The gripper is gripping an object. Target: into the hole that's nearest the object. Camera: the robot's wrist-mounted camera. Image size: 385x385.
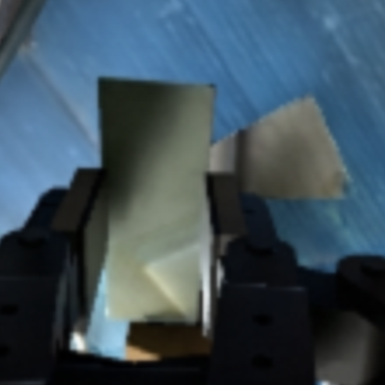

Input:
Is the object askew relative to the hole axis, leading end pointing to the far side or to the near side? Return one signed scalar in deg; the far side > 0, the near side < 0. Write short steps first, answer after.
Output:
If it were straight, the object would be seen about 57° from end-on
It's seen about 45° from end-on
Its back end leans 57 - 45 = 12° to the near side, so its leading end points to the far side
So: +12
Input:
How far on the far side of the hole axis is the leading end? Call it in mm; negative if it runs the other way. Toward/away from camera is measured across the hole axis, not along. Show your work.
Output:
Leading end at (151, 322), hole at (193, 324)
Gap along the axis ≈ 2.3 mm
Pushed straight in, it lands at (151, 329)
Its miss has a component of 6.5 px to the near side
Scale that way ≈ 2.08 px/mm
Offset = 6.5 / 2.08 = 3.1 mm
So: -3.1
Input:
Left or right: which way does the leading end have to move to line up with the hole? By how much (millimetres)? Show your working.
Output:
Leading end at (151, 322), hole at (193, 324)
Gap along the axis ≈ 2.3 mm
Pushed straight in, it lands at (151, 329)
Its miss has a component of 41.8 px left
Scale that way ≈ 3.71 px/mm
Offset = 41.8 / 3.71 = 11.3 mm
So: 11.3 mm right
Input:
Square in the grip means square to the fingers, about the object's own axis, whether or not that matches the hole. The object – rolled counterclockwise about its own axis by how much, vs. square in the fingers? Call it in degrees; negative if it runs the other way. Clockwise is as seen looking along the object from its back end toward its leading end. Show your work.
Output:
Across its leading end, its midline runs from (107, 319) to (195, 325)
Square in the fingers, that would run from (107, 320) to (195, 323)
So it's rolled about 2° clockwise
So: -2
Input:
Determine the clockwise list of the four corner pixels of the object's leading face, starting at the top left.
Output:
(107, 317), (195, 323), (195, 326), (107, 320)
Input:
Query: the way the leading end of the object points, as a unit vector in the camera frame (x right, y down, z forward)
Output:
[-0.03, 0.85, 0.52]
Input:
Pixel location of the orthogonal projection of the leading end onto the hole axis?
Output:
(193, 316)
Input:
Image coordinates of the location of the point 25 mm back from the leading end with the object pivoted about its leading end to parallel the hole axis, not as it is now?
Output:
(153, 237)
